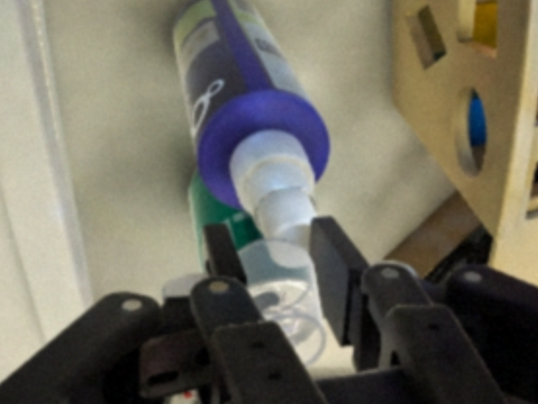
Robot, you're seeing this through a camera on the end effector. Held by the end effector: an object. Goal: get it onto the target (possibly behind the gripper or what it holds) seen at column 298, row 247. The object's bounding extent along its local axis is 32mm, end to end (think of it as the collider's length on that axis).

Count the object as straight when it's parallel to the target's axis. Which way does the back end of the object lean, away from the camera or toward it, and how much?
Toward the camera, 11 degrees.
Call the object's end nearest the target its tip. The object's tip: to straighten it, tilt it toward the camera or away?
Toward, by 11°.
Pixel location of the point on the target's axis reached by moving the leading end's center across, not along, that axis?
[306, 271]
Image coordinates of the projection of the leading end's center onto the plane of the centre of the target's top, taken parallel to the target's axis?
[262, 252]
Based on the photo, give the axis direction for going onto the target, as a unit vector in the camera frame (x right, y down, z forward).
[-0.09, -0.53, 0.84]
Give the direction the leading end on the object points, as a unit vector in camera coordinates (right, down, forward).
[-0.03, -0.37, 0.93]
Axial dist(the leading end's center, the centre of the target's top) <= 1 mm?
No
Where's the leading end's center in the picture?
[269, 276]
